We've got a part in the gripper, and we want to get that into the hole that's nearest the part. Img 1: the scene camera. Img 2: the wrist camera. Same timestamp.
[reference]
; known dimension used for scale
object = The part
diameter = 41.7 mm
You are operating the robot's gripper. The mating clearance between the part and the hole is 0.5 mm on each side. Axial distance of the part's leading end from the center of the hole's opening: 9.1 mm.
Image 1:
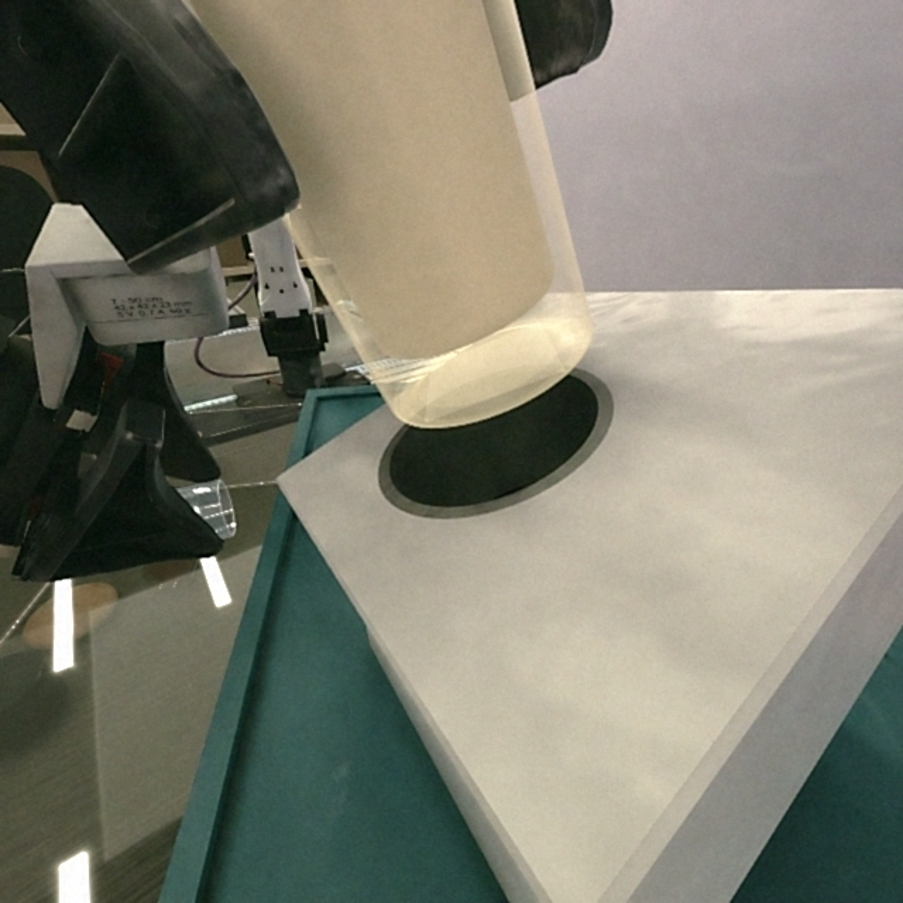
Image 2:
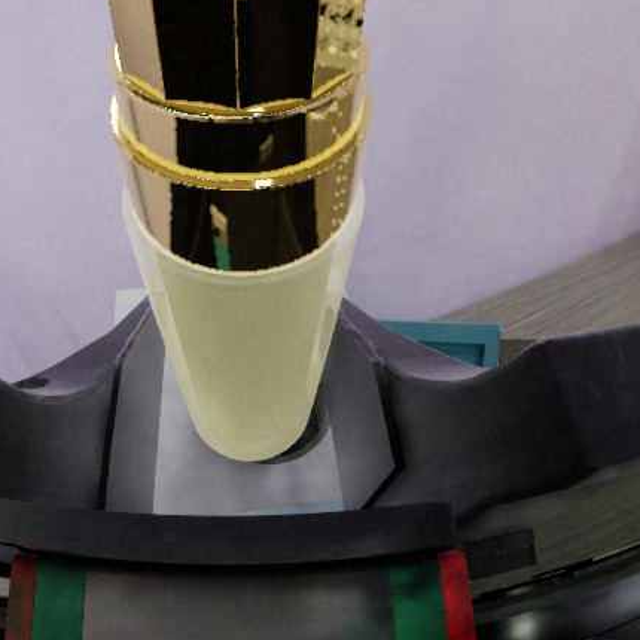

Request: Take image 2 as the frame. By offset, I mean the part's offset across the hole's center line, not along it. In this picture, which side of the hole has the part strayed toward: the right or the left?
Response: It has strayed toward the left.

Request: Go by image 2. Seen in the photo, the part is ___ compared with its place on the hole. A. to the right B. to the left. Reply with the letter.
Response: B

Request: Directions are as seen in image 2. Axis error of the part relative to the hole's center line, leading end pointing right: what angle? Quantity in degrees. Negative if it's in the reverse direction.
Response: -1

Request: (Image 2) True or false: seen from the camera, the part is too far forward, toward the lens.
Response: True

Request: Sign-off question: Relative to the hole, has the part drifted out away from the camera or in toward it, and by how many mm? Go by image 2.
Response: In toward the camera, 4 mm

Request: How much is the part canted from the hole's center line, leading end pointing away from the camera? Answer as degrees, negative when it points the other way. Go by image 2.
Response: 1

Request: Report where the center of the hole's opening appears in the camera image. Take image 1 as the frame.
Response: [486, 428]

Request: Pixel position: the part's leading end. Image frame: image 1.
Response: [487, 367]

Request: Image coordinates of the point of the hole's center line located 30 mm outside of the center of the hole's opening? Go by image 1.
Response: [424, 281]

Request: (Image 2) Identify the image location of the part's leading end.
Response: [250, 405]

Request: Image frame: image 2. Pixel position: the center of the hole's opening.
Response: [269, 402]

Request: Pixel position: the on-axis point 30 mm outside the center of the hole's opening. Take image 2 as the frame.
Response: [270, 370]

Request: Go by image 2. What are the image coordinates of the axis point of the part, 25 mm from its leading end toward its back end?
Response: [249, 379]

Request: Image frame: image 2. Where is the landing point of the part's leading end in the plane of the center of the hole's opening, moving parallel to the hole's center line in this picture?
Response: [250, 413]

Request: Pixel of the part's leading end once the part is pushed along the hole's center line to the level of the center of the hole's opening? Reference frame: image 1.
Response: [501, 404]

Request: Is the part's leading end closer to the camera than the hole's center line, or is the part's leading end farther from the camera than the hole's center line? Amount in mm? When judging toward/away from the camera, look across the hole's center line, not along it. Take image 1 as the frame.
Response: 7 mm farther

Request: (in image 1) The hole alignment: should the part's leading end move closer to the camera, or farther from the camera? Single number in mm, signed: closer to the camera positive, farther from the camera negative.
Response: 7
